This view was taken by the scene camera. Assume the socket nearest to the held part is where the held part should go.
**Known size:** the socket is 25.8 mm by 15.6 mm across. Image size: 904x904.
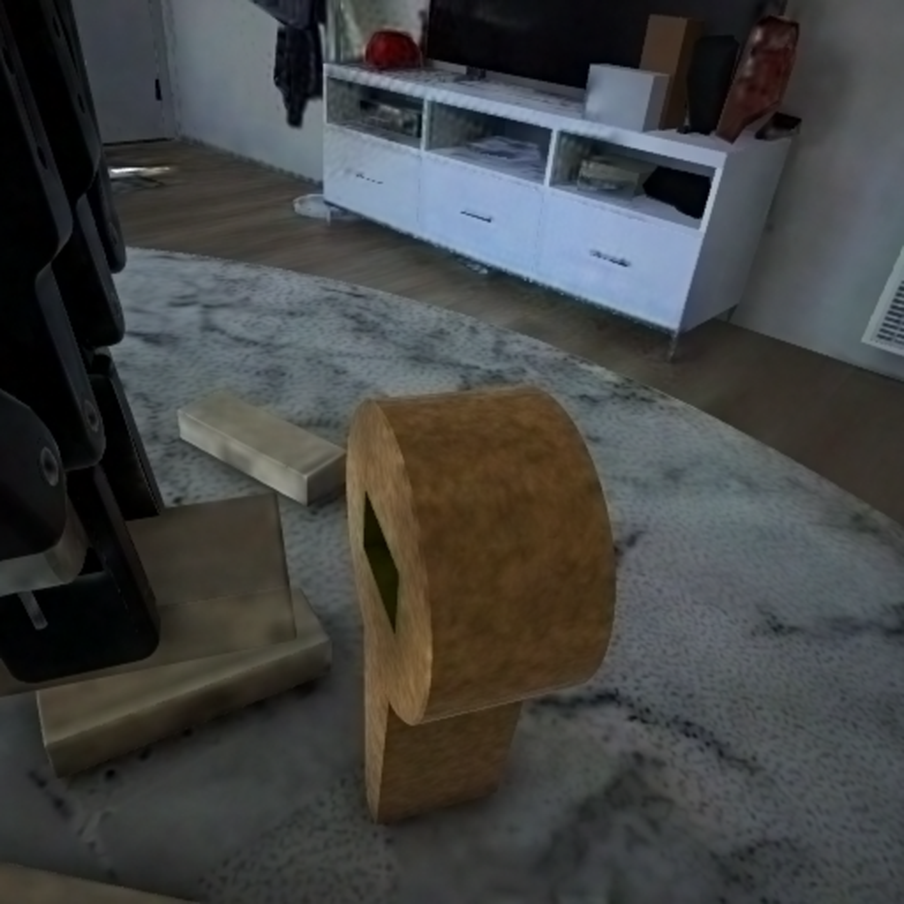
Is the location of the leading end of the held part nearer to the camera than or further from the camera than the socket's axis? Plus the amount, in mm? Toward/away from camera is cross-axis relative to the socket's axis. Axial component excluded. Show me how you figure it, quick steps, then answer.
Leading end at (286, 562), socket at (379, 559)
Gap along the axis ≈ 17.7 mm
Pushed straight in, it lands at (379, 548)
Its miss has a component of 2.1 px nearer to the camera
Scale that way ≈ 1.07 px/mm
Offset = 2.1 / 1.07 = 2.0 mm
=> nearer, 2.0 mm
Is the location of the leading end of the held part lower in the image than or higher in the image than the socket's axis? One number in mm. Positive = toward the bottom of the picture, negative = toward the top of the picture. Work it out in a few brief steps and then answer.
Leading end at (286, 562), socket at (379, 559)
Gap along the axis ≈ 17.7 mm
Pushed straight in, it lands at (379, 548)
Its miss has a component of 10.5 px toward the top of the picture
Scale that way ≈ 5.21 px/mm
Offset = 10.5 / 5.21 = 2.0 mm
=> -2.0
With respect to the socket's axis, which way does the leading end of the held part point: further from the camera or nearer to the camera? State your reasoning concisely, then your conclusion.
If it were straight, the held part would be seen about 85° from end-on
It's seen about 90° from end-on
Its back end leans 90 - 85 = 5° further from the camera, so its leading end points nearer to the camera
=> nearer
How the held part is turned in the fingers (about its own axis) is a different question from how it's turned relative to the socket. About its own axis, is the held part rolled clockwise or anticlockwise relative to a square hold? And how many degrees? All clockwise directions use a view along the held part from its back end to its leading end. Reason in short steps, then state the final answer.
Across its leading end, its midline runs from (280, 518) to (294, 614)
Square in the fingers, that would run from (280, 520) to (293, 612)
So it's rolled about 2° clockwise
=> clockwise, 2 deg
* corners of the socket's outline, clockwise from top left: (365, 488), (399, 574), (394, 636), (363, 546)
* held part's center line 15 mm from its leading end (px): (201, 577)
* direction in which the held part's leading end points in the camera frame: [0.96, -0.14, 0.24]
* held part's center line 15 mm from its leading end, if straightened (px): (201, 576)
